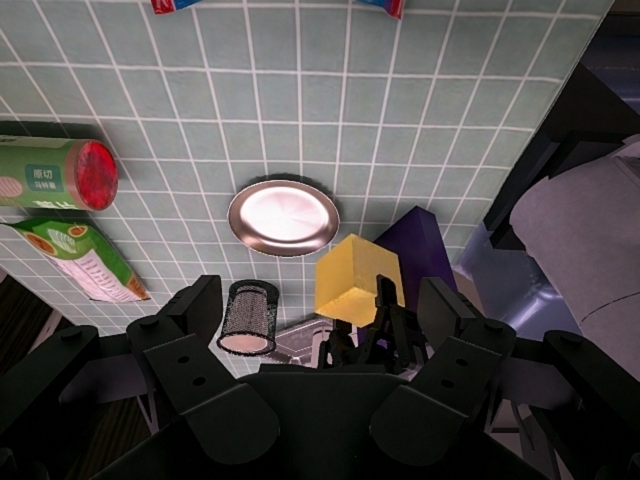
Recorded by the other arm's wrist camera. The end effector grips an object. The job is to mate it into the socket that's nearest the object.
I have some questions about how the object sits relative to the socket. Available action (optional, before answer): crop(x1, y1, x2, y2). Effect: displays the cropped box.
crop(310, 230, 440, 360)
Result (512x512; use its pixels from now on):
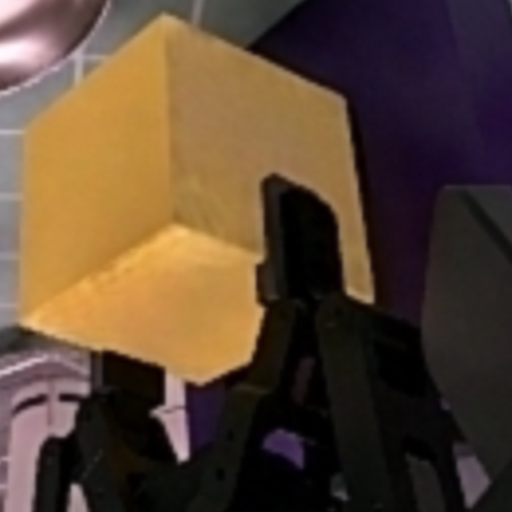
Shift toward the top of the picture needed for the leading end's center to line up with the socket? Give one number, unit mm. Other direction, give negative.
-1.5
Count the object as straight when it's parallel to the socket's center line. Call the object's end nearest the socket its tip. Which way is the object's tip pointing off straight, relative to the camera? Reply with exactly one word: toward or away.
away
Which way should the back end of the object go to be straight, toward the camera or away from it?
Away from the camera, by 3°.
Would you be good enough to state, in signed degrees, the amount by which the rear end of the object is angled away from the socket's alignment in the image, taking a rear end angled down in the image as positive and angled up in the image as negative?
-3°
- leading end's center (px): [273, 242]
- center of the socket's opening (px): [290, 253]
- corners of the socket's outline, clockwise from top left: [208, 210], [354, 103], [393, 308], [227, 402]
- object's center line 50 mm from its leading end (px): [145, 190]
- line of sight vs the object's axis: 51°
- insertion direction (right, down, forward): [0.85, 0.33, 0.41]
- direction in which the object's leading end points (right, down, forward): [0.81, 0.37, 0.45]
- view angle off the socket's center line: 53°
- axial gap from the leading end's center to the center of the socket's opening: 9.6 mm
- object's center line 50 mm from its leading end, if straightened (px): [138, 196]
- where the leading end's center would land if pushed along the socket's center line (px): [297, 250]
